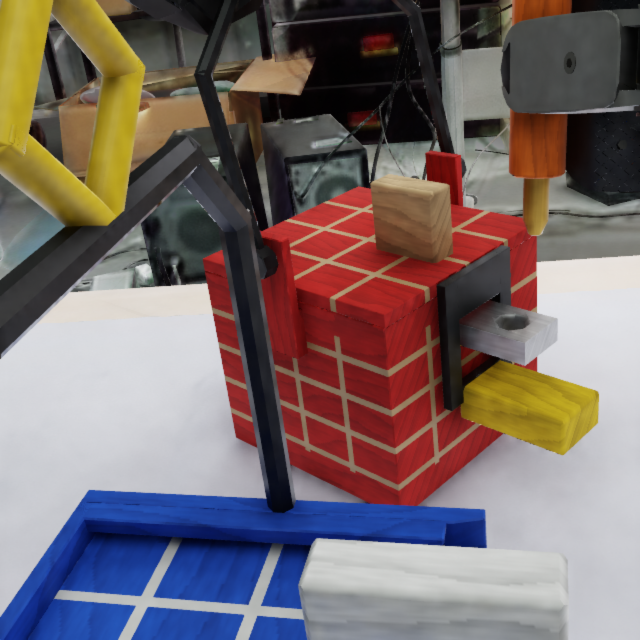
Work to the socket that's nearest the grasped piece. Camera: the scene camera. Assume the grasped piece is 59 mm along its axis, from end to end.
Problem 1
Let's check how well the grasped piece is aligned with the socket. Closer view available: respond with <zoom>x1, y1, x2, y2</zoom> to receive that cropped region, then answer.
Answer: <zoom>320, 40, 640, 360</zoom>
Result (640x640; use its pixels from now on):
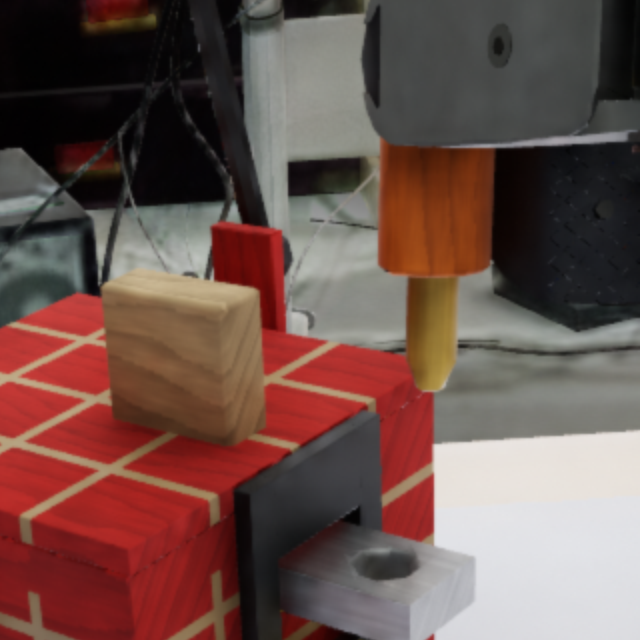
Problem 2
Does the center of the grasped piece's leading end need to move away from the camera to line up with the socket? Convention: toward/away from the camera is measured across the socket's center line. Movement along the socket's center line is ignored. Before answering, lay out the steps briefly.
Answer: Bottom at (429,389), socket at (384,563)
Gap along the axis ≈ 22.6 mm
Pushed straight in, it lands at (431,545)
Its miss has a component of 17.1 px away from the camera
Scale that way ≈ 3.46 px/mm
Offset = 17.1 / 3.46 = 4.9 mm
Answer: no
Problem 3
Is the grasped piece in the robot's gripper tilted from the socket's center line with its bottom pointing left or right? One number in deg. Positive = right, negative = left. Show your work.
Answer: Bottom at (429,389)
20 mm back along its center line: (434,232)
If it were straight, that would be at (428,239)
The difference has a component of 6.4 px right
At about 8.25 px/mm, that's 6.4 / 8.25 = 0.8 mm
Its rear end leans asin(0.8 / 20) = 2° that way, so its bottom points left
Answer: -2
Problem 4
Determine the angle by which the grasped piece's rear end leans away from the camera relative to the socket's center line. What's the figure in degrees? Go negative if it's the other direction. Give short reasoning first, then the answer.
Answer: If it were straight, the grasped piece would be seen about 68° from end-on
It's seen about 80° from end-on
Its rear end leans 80 - 68 = 12° away from the camera, so its bottom points towards the camera
Answer: 12
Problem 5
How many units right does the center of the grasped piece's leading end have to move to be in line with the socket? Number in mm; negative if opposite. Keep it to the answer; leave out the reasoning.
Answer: -6.1
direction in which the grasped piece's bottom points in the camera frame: [0.03, 0.97, 0.26]
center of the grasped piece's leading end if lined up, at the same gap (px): (381,406)
